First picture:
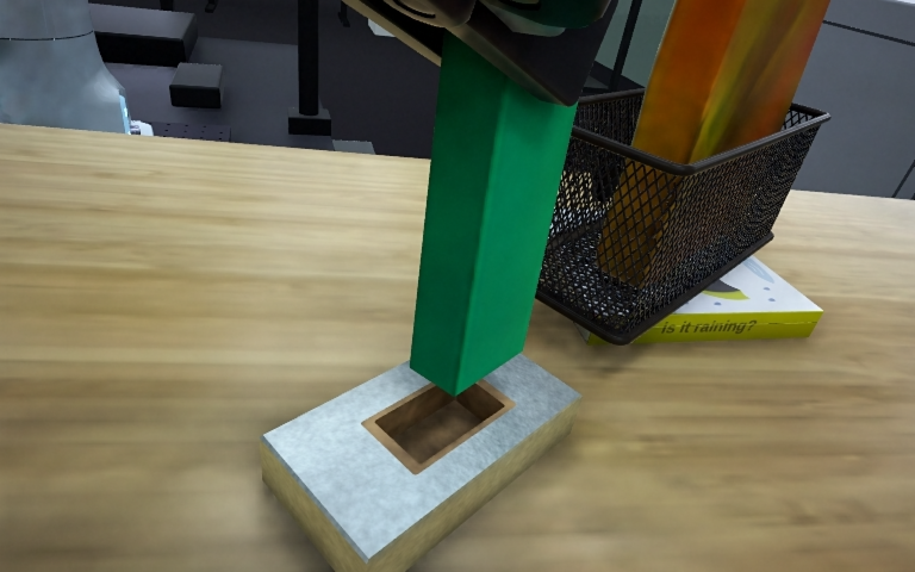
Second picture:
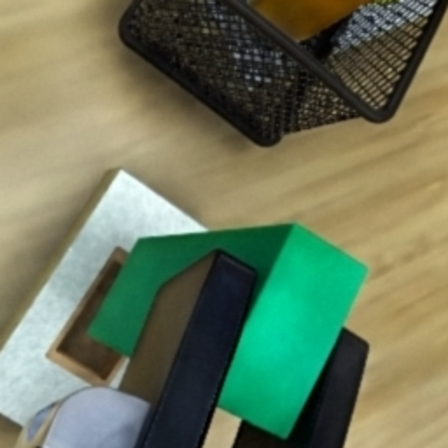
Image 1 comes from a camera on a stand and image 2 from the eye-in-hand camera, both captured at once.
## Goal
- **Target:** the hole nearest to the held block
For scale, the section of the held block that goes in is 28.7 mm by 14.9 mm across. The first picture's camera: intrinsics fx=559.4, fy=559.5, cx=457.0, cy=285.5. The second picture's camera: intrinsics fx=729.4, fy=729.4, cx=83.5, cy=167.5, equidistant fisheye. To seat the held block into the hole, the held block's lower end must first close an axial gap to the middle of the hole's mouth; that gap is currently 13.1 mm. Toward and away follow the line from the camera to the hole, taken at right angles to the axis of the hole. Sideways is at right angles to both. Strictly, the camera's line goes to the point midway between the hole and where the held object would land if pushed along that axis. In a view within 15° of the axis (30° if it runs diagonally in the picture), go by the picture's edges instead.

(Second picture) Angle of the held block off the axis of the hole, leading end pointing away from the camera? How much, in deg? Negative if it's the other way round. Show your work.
If it were straight, the held block would be seen about 17° from end-on
It's seen about 15° from end-on
Its tail end leans 17 - 15 = 2° nearer to the camera, so its leading end points further from the camera
=> 2
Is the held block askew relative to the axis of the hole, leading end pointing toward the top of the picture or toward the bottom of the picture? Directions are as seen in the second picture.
Down
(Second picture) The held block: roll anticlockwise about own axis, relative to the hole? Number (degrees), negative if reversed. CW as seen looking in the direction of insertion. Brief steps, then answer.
Across its leading end, its midline runs from [110, 346] to [162, 250]
Matched to the hole, that would run from [107, 344] to [165, 252]
So it's rolled about 4° anticlockwise
=> 4
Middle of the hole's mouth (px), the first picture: [442, 413]
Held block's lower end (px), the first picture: [468, 359]
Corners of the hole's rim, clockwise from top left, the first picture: [373, 421], [460, 371], [505, 406], [419, 465]
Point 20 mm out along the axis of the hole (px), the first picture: [452, 353]
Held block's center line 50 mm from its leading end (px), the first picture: [500, 169]
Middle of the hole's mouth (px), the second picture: [110, 319]
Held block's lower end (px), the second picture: [136, 298]
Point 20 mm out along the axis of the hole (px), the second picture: [129, 331]
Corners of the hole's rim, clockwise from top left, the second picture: [116, 256], [165, 289], [105, 381], [54, 350]
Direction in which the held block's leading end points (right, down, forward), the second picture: [-0.19, 0.12, 0.98]
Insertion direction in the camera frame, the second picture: [-0.20, 0.05, 0.98]
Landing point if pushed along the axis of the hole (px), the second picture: [123, 292]
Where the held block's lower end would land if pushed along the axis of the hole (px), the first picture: [461, 396]
